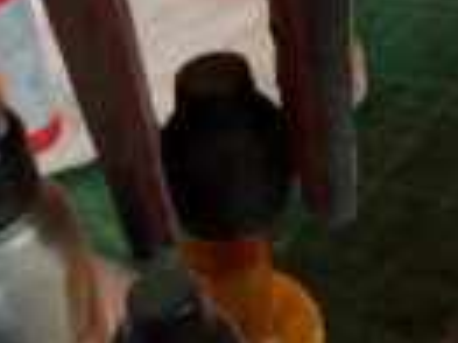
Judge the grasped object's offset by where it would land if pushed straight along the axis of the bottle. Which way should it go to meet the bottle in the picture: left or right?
Left

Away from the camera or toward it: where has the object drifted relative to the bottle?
Toward it

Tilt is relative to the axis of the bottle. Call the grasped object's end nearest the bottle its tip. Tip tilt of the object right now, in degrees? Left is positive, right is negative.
-3°
